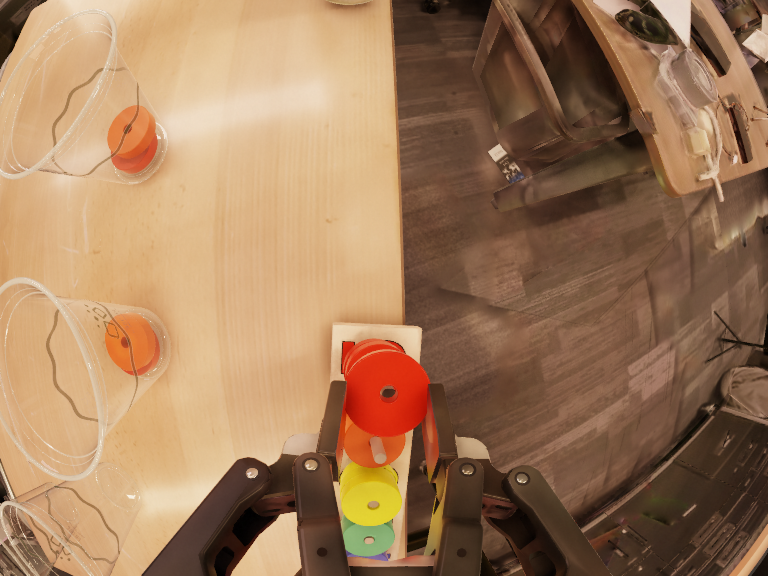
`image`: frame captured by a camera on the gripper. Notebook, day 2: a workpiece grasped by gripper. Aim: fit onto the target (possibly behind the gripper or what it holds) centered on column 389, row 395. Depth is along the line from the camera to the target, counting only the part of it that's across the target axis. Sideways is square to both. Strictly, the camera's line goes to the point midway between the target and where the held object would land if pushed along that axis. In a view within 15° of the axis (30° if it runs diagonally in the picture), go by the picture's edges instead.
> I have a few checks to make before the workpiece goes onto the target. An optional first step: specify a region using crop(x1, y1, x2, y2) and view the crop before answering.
crop(330, 330, 460, 460)
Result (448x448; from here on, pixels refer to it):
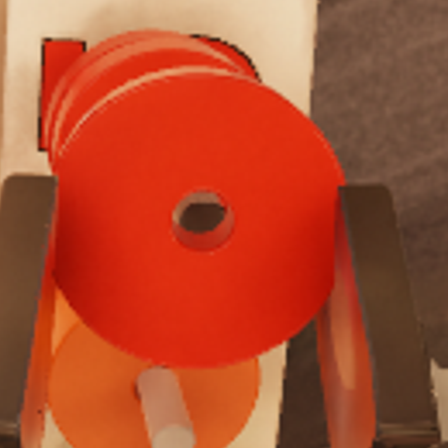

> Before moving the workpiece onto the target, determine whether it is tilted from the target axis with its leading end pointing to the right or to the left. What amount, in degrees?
Right, 2°

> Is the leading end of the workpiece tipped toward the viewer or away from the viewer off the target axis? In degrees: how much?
Away, 9°

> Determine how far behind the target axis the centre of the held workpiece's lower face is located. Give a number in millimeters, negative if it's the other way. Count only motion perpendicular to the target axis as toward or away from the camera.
-6

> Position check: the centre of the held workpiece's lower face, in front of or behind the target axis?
In front
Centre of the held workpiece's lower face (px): x=194, y=209
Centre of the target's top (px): x=203, y=224
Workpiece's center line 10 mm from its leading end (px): x=197, y=225
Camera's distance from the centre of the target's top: 16.0 cm
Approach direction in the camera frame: [-0.14, -0.03, 0.99]
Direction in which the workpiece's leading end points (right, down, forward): [-0.04, 0.10, 0.99]
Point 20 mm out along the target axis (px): x=228, y=279
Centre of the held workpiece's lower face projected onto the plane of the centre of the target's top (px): x=185, y=189
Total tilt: 9°
